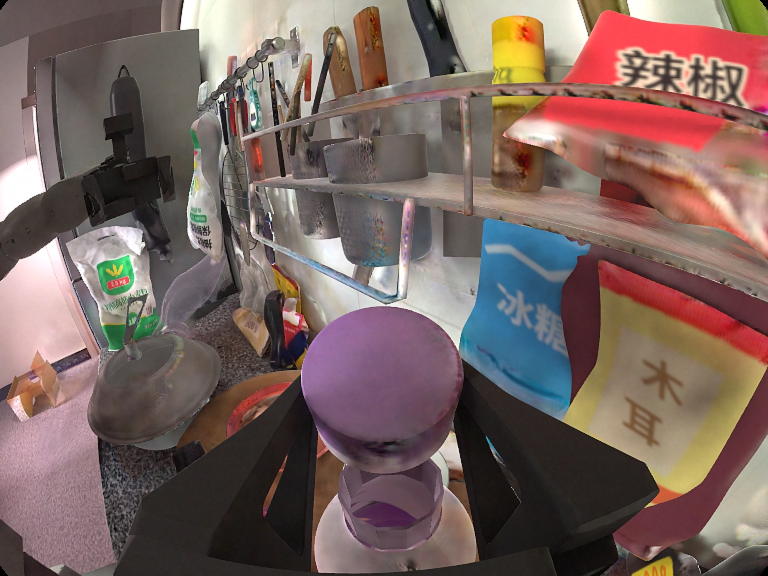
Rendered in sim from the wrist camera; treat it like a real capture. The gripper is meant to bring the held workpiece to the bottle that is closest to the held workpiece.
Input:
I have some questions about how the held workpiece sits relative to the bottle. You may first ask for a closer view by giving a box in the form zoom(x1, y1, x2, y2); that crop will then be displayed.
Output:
zoom(190, 236, 530, 576)
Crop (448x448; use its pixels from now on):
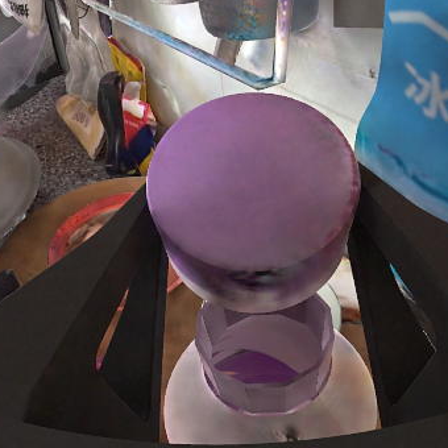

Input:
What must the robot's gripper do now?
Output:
Tilt the held workpiece's rear end 18° away from the camera, pivoting on its lower end. Move the held workpiece 12 mm toward the camera. Then slide it straight on.

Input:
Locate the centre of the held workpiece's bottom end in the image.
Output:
[255, 224]

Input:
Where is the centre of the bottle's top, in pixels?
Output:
[264, 327]

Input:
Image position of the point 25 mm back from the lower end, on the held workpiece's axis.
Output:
[252, 176]

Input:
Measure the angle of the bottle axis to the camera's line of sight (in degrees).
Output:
29°

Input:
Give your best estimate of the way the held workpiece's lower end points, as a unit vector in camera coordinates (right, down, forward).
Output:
[0.02, 0.72, 0.70]

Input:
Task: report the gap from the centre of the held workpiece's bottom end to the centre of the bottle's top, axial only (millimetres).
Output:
35 mm

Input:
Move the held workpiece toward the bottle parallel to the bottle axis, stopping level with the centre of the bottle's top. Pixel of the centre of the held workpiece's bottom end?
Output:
[261, 295]
